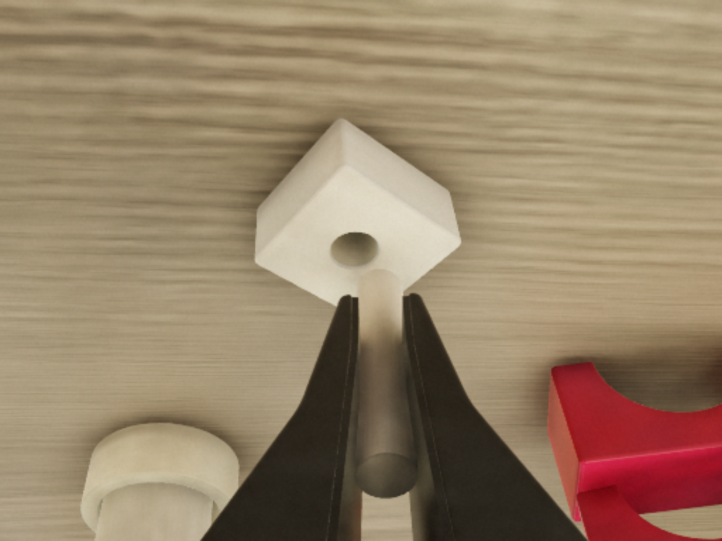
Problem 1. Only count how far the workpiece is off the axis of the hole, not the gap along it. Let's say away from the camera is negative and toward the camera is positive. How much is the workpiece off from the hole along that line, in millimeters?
-4.6 mm
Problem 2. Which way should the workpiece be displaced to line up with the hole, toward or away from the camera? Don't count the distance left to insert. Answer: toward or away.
toward
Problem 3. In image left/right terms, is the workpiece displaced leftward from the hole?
No
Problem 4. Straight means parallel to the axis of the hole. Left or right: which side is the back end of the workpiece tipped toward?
Left
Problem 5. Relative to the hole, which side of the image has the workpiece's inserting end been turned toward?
Right
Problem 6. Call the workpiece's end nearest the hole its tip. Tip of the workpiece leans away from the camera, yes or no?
Yes
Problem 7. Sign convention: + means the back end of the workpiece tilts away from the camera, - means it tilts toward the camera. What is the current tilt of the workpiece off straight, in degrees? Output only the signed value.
-12
